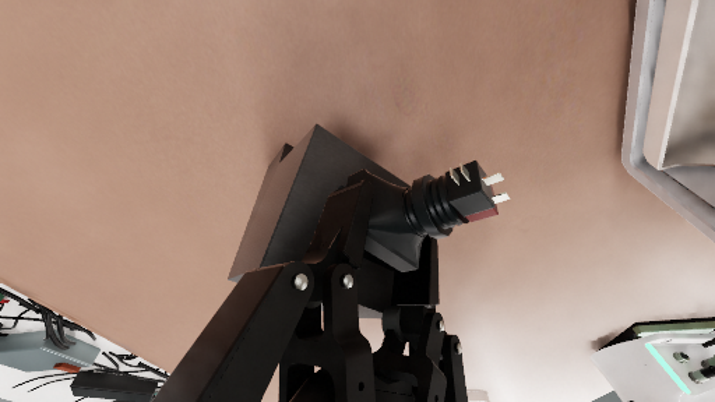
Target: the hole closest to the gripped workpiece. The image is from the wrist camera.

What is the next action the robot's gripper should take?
Swing the gripped workpiece's rear end 13.7° to the near side, pivoting on its leading end. Move the gripped workpiece 9.0 mm to the far side. Then slide it straight in.
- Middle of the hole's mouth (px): (367, 228)
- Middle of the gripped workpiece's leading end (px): (375, 225)
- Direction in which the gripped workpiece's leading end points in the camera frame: [-0.75, 0.32, 0.58]
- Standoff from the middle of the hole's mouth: 17.6 mm
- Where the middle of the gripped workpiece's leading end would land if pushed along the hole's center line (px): (356, 232)
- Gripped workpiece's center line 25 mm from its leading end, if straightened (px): (409, 213)
